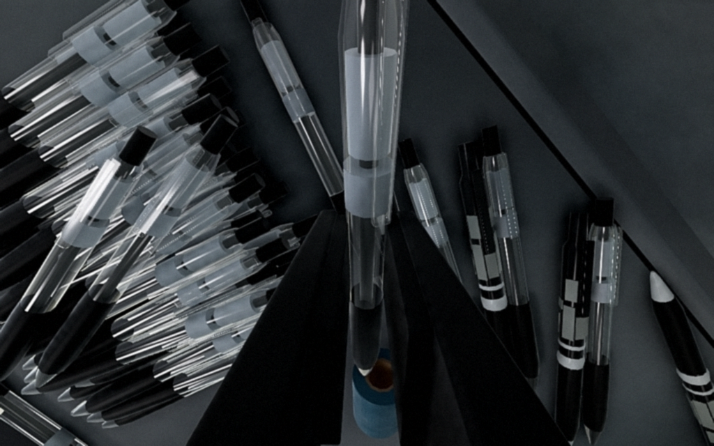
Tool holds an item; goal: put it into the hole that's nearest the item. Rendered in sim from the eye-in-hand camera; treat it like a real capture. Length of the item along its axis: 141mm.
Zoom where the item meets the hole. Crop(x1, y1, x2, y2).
crop(310, 300, 430, 420)
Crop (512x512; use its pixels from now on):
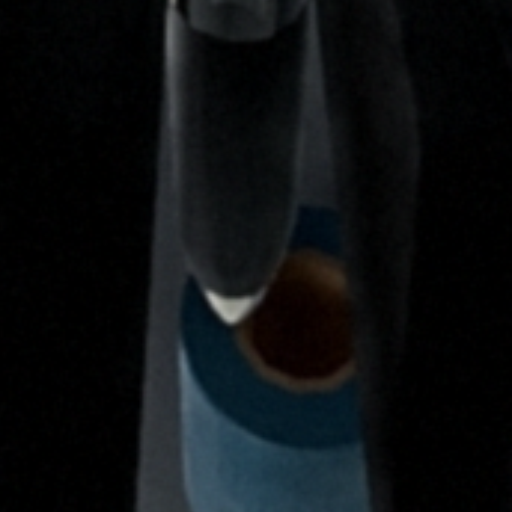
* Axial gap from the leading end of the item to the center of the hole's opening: 2 mm
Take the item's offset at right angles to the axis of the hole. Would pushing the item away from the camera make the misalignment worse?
No
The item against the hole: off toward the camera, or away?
toward the camera
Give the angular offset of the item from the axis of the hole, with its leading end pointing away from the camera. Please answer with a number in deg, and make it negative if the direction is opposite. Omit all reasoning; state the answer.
+6
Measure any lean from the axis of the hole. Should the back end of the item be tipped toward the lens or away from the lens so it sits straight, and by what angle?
Away from the lens, 6°
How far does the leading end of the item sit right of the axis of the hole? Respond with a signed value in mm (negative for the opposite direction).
-7
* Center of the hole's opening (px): (303, 317)
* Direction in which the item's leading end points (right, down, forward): [0.01, 0.75, 0.66]
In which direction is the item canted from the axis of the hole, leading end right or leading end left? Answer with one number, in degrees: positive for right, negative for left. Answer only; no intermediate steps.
0
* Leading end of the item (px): (233, 311)
